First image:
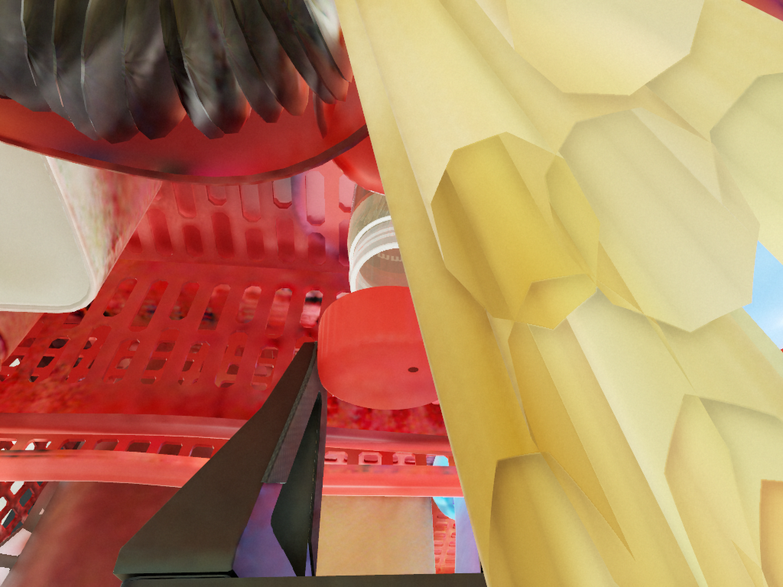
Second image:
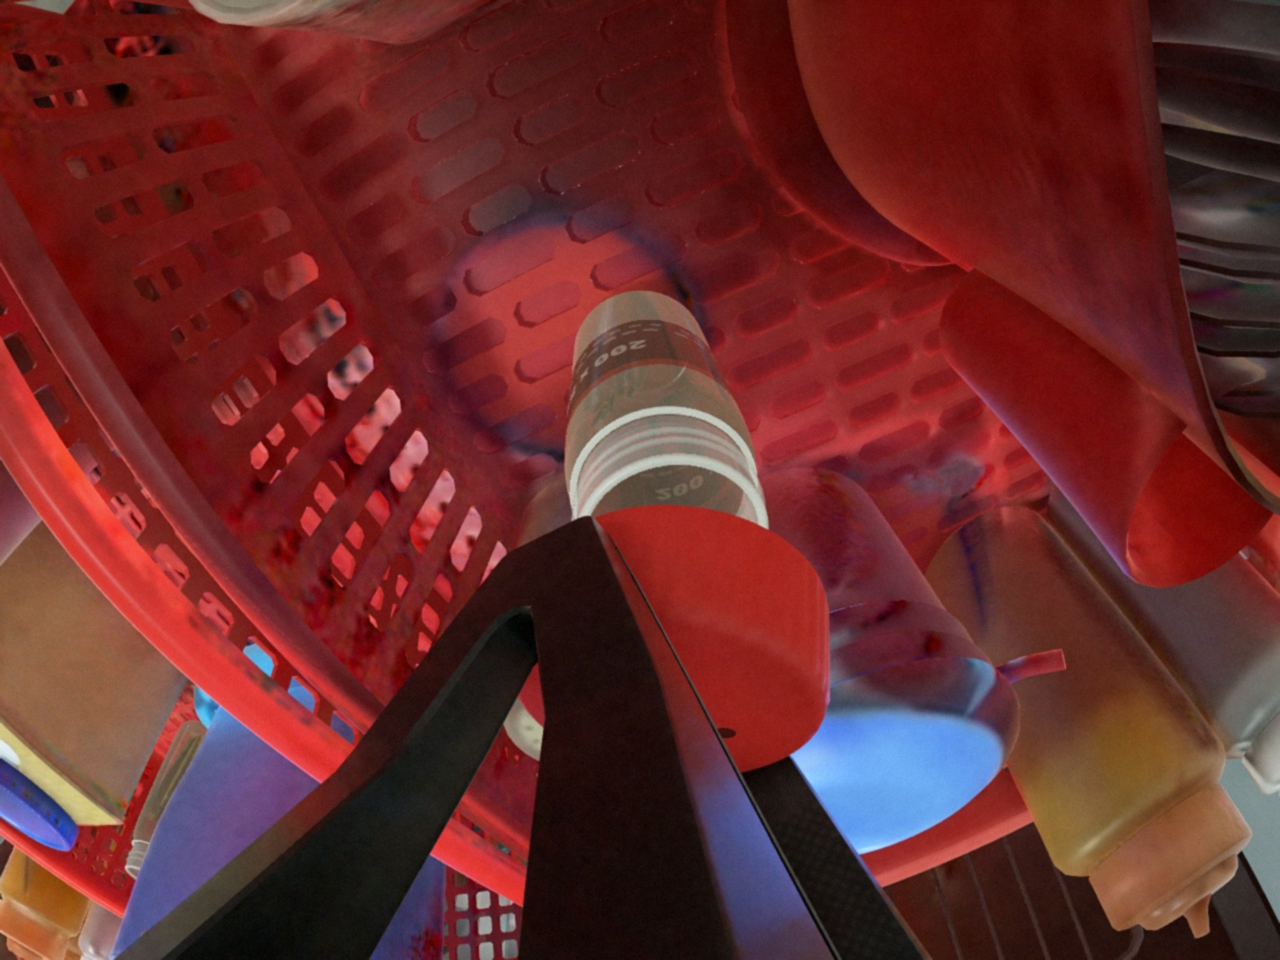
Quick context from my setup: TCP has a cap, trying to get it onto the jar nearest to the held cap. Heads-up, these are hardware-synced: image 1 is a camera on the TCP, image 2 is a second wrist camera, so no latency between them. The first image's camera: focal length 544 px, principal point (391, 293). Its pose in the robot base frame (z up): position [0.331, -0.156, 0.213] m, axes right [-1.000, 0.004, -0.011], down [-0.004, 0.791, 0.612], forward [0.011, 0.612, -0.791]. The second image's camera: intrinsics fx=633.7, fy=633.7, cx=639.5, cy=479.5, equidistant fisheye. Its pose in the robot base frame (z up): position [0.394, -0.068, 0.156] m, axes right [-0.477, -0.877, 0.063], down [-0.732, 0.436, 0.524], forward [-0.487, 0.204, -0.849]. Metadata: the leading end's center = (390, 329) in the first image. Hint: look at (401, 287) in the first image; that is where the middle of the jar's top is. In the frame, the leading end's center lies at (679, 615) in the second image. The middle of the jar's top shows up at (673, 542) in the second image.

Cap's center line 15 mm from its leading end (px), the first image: (390, 373)
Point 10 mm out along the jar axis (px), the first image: (401, 306)
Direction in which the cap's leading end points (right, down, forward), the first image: [0.00, -0.79, 0.62]
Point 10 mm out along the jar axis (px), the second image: (679, 579)
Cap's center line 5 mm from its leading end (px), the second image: (676, 642)
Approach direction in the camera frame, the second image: [-0.06, -0.52, 0.85]
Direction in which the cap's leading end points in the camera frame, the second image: [0.15, -0.62, 0.77]
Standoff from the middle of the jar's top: 21.7 mm
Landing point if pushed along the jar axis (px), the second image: (665, 527)
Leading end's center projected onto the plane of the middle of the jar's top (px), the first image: (391, 286)
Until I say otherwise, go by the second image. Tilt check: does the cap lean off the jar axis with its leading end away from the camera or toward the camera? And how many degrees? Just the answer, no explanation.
Toward, 5.5°
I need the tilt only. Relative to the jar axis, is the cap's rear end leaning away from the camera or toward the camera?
Away
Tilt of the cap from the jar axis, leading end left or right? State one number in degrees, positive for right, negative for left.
13.1
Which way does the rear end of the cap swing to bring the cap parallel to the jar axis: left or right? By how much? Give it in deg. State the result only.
Right, 13.1°
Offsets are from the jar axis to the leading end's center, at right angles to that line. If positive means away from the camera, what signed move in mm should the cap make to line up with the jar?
+3.3 mm
